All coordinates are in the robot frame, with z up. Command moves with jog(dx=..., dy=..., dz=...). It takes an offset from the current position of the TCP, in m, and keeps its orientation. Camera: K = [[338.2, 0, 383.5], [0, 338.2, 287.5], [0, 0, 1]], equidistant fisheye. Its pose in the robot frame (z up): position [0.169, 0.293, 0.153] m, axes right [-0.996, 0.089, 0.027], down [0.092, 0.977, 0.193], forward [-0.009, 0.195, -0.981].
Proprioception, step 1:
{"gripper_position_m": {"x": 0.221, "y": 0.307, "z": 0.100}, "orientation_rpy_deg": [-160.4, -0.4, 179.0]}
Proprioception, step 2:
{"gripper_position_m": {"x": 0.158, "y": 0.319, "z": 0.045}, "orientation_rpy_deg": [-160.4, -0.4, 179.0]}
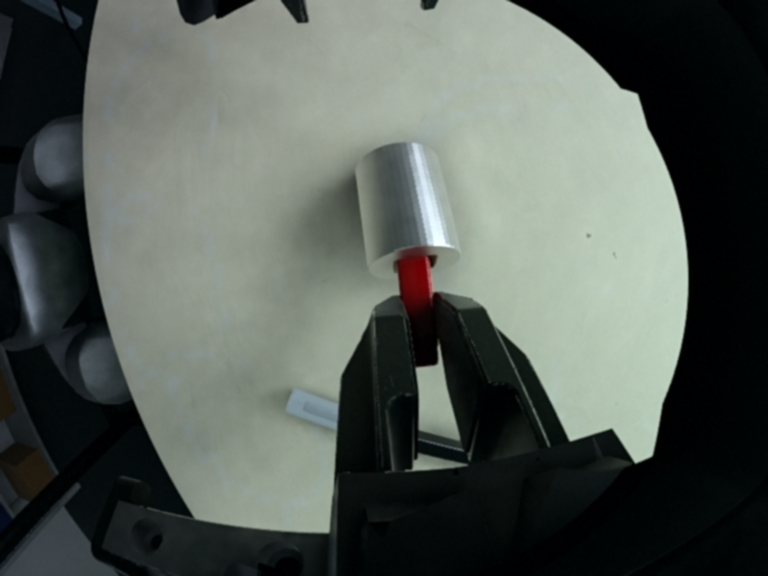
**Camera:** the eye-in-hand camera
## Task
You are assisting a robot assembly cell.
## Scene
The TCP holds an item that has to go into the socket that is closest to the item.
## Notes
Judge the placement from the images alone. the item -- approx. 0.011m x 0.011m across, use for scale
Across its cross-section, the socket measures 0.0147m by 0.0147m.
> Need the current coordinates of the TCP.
{"x": 0.158, "y": 0.319, "z": 0.045}

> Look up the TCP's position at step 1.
{"x": 0.221, "y": 0.307, "z": 0.100}
